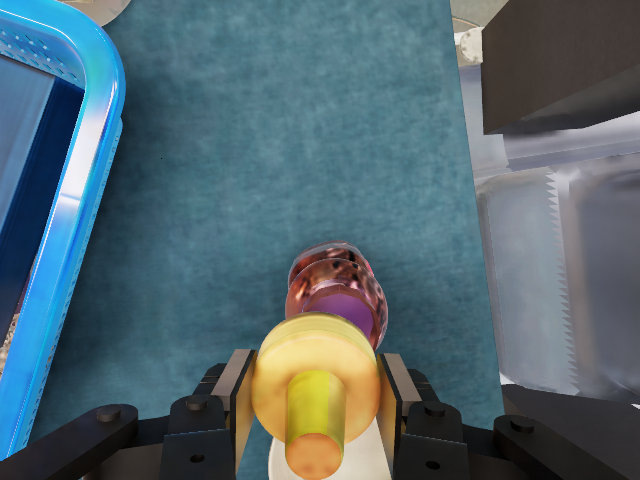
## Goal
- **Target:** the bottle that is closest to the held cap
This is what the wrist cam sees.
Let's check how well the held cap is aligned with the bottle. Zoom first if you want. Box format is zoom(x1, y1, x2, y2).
zoom(200, 190, 490, 480)
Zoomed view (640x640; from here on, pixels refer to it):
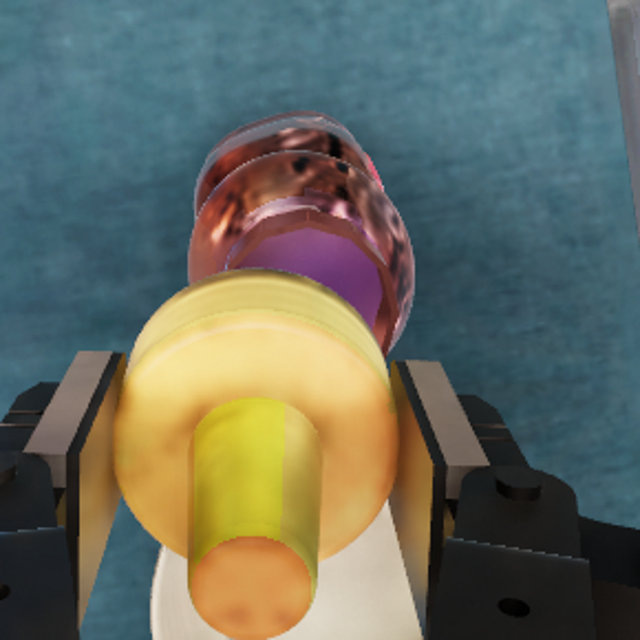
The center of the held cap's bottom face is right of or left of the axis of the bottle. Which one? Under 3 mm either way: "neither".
left
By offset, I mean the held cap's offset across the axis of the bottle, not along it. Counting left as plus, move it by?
-9.4 mm
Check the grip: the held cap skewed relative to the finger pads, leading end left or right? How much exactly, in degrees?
0.0°
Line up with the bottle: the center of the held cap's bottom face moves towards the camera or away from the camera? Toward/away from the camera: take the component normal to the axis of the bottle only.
towards
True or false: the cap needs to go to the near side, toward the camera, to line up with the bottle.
True
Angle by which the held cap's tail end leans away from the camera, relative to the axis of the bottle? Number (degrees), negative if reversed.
8.4
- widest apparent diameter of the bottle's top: 182 px
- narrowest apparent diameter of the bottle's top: 178 px
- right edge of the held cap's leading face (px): (386, 379)
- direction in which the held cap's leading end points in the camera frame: [0.01, -0.21, 0.98]
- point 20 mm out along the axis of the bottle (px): (311, 342)
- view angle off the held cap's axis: 27.4°
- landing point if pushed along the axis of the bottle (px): (258, 325)
